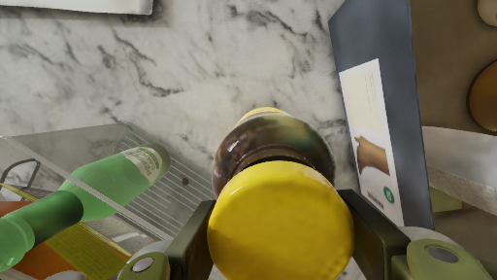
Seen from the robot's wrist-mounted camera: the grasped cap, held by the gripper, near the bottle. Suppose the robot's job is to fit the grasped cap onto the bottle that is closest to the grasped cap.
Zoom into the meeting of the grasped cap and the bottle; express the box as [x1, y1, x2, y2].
[160, 60, 380, 280]
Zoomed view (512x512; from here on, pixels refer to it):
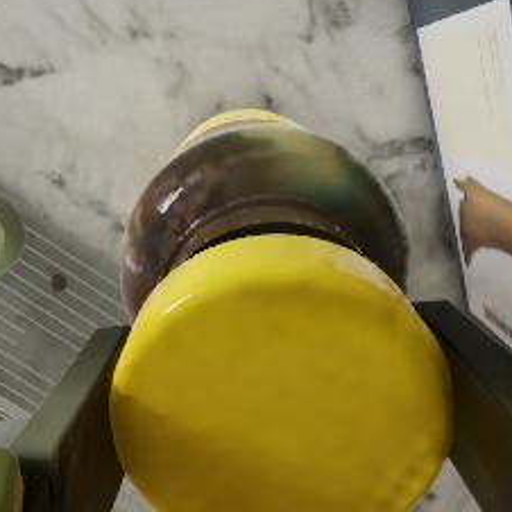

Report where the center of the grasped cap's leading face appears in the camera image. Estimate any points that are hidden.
[272, 371]

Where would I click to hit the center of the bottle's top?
[271, 338]

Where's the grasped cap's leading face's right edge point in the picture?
[425, 354]

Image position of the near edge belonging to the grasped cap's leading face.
[250, 233]

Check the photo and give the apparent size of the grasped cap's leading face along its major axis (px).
297 px

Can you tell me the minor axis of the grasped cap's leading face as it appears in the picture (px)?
253 px

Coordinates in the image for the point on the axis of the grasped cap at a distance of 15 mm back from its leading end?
[280, 433]

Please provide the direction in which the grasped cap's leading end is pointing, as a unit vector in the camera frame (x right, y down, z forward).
[0.05, -0.26, 0.96]

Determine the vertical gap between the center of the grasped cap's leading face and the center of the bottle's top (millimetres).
6.5 mm

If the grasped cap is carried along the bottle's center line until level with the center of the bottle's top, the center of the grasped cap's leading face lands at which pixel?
[269, 352]

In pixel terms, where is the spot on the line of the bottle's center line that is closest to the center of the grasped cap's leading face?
[274, 356]

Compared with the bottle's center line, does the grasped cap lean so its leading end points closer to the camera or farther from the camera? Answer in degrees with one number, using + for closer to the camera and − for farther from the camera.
4

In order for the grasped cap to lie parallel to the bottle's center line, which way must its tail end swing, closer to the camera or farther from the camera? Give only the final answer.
closer

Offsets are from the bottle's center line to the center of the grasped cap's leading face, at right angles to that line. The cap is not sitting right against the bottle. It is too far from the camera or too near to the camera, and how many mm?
Too far from the camera, by 3.1 mm.

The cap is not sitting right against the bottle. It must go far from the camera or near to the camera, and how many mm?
Near to the camera, by 3.1 mm.
